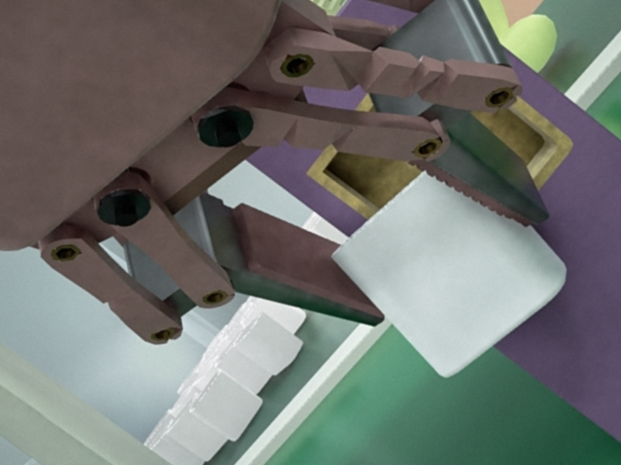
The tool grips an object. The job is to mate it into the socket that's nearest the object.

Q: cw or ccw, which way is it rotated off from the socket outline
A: cw
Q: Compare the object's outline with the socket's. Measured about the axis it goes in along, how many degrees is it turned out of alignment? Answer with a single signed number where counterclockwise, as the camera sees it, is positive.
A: -9 degrees
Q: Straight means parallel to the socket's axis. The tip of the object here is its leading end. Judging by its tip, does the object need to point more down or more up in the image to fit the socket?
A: down
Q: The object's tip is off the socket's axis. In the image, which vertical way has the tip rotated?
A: Up
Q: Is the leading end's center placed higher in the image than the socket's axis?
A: no
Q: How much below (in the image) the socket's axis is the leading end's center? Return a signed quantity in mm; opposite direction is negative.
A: 24.7
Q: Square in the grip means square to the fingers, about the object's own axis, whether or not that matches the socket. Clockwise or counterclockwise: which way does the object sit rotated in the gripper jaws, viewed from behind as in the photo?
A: Counterclockwise
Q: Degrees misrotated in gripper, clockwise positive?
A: -6°
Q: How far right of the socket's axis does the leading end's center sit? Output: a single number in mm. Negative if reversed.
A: 3.5
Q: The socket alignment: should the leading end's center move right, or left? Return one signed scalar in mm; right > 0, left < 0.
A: -3.5
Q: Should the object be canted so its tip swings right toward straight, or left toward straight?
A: Left
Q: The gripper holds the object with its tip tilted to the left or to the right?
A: The tip is tilted to the right.
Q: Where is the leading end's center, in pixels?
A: [456, 248]
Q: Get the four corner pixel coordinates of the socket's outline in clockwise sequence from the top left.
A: [426, 36], [561, 143], [456, 273], [322, 171]
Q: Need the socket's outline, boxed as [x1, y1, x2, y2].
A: [322, 36, 561, 273]
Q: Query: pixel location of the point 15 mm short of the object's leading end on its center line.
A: [449, 262]
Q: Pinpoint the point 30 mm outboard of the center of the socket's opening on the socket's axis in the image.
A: [456, 169]
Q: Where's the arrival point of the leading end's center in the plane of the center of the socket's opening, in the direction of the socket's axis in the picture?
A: [451, 242]
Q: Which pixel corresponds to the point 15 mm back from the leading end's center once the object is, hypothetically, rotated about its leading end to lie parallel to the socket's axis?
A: [464, 259]
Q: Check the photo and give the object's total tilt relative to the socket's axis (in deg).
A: 16
